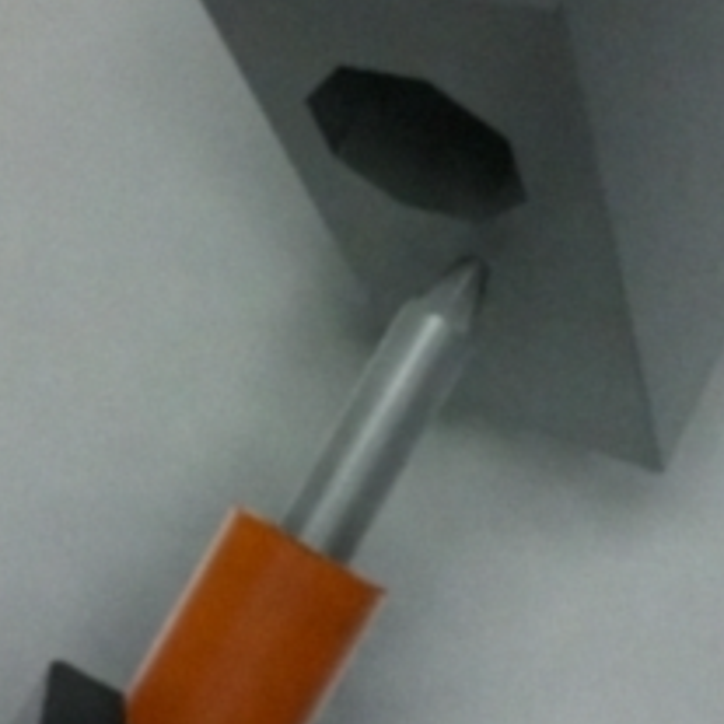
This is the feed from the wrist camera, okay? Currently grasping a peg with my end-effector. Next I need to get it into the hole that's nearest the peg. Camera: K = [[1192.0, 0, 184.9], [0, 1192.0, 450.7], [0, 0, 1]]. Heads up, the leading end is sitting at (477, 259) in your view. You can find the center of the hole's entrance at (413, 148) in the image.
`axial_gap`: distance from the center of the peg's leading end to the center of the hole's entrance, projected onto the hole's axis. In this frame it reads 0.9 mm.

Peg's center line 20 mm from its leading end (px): (349, 480)
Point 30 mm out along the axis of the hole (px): (207, 508)
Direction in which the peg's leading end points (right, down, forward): [0.50, -0.87, -0.03]
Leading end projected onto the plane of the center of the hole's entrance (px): (482, 249)
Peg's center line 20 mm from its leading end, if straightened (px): (357, 477)

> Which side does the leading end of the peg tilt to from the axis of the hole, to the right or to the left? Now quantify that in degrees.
Right, 1°

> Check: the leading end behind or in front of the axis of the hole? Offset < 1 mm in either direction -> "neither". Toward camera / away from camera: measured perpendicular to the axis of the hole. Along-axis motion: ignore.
Behind

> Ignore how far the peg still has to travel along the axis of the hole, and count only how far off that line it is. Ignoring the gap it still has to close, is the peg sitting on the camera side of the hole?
No

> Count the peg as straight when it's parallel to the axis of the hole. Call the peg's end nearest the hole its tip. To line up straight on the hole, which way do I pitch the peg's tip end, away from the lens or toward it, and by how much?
Away from the lens, 12°
